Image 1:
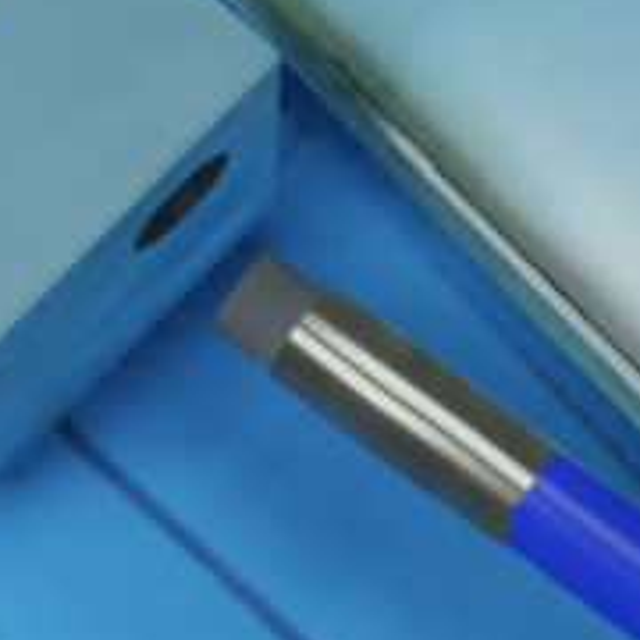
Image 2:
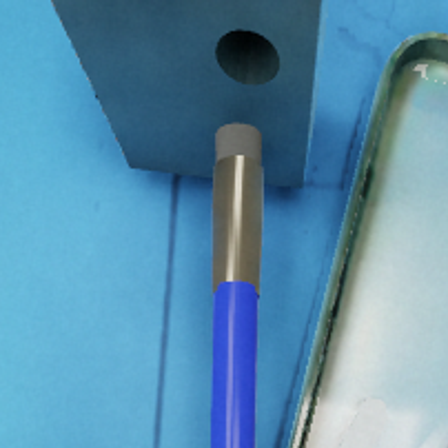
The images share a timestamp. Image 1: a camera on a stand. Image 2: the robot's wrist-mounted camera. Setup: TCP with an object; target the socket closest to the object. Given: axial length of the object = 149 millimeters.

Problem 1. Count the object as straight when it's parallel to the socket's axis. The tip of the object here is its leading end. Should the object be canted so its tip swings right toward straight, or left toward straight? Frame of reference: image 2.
Right
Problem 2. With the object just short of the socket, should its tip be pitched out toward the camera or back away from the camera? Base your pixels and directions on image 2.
Out toward the camera
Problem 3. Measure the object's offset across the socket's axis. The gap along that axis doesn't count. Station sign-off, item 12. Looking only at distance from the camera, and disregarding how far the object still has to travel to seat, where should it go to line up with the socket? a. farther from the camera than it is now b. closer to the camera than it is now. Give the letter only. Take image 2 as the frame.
b
